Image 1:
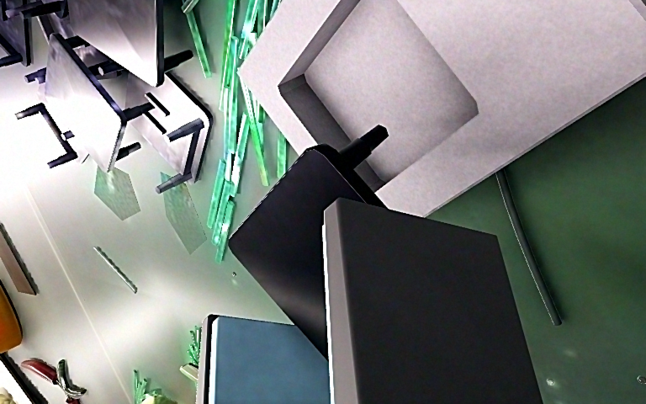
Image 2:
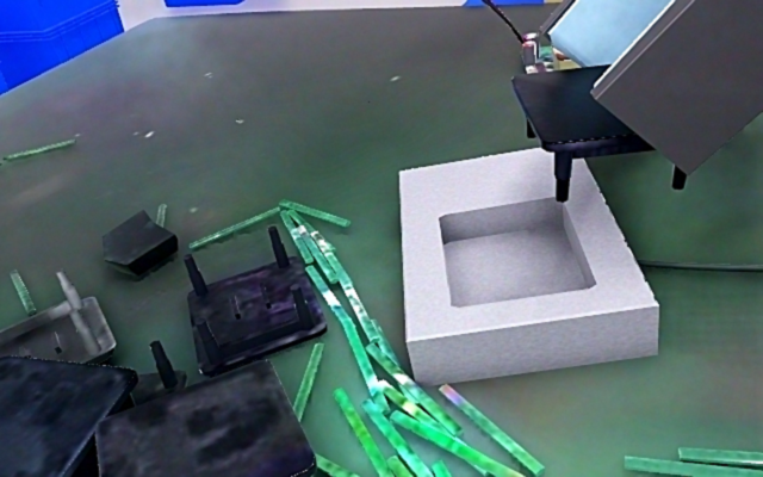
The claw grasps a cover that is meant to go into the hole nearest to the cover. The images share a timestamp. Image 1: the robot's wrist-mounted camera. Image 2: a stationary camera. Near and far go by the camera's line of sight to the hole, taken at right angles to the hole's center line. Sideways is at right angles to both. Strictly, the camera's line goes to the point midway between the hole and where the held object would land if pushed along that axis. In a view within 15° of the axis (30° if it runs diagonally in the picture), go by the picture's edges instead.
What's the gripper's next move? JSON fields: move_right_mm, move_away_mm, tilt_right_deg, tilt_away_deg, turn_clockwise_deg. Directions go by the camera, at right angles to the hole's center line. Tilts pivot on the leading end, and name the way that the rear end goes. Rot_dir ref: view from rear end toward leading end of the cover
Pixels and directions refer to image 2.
{"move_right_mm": -25.4, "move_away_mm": -6.1, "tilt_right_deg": -4, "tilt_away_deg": -1, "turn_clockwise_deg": 1}
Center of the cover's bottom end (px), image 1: (380, 229)
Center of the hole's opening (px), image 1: (364, 97)
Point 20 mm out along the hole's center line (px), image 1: (308, 129)
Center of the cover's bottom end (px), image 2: (599, 159)
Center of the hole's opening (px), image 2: (510, 247)
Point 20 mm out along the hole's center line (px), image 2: (503, 187)
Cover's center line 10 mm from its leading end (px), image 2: (601, 124)
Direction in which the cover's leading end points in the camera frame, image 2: [0.11, 0.83, 0.55]
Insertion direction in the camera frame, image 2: [0.19, 0.82, 0.54]
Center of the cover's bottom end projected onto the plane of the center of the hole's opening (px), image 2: (601, 229)
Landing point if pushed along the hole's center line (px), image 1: (438, 183)
